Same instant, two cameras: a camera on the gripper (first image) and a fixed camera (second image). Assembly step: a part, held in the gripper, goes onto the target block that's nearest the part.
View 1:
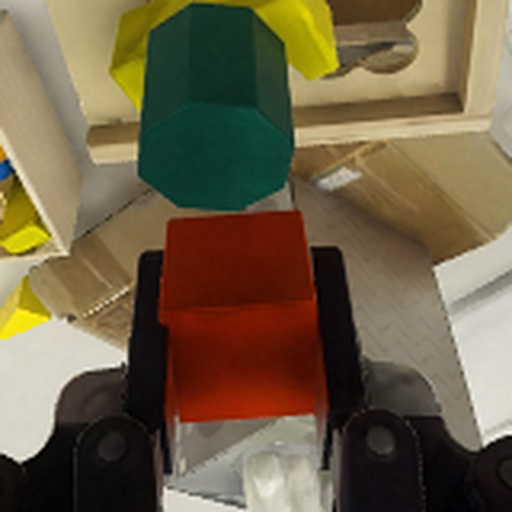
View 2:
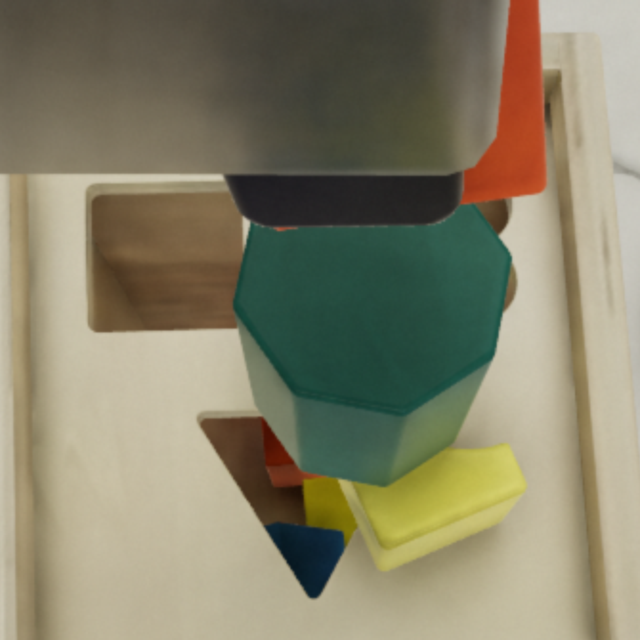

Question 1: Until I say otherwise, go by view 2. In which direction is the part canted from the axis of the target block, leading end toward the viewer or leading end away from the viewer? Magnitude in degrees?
1.3° toward
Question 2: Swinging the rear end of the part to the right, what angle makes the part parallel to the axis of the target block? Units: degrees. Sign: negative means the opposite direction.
13.8
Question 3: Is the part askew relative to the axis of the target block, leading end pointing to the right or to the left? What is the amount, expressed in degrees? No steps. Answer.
13.8° right
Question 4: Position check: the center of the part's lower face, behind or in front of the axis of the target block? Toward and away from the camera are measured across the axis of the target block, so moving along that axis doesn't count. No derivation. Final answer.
Behind
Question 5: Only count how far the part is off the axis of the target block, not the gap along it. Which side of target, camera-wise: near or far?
Far.
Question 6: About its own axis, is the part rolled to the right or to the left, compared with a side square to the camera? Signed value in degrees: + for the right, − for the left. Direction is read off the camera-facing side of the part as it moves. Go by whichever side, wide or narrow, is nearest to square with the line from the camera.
-11.7
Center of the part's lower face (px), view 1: [239, 266]
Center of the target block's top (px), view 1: [215, 162]
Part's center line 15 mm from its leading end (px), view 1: [241, 315]
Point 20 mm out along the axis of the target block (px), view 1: [213, 227]
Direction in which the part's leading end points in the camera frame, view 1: [-0.01, -0.50, 0.86]
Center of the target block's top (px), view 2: [373, 277]
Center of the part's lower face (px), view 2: [403, 96]
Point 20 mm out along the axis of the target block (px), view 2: [376, 194]
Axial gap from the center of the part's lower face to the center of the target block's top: 29 mm
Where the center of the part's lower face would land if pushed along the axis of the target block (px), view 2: [392, 239]
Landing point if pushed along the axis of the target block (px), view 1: [239, 169]
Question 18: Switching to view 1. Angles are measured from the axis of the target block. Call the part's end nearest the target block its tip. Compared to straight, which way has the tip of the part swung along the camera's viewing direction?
Away from the camera
